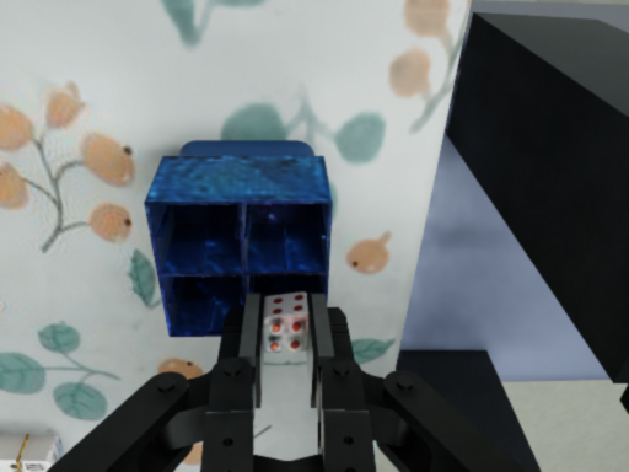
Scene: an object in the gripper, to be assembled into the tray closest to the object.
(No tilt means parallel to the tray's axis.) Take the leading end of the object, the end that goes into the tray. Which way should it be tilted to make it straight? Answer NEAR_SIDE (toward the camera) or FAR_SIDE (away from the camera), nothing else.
NEAR_SIDE
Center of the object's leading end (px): (285,309)
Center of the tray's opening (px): (285,305)
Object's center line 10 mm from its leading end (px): (286,324)
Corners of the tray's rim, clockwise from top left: (246,275), (325,274), (322,332), (249,334)
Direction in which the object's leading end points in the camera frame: [-0.06, -0.42, 0.91]
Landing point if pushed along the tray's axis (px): (285,305)
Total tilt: 9°
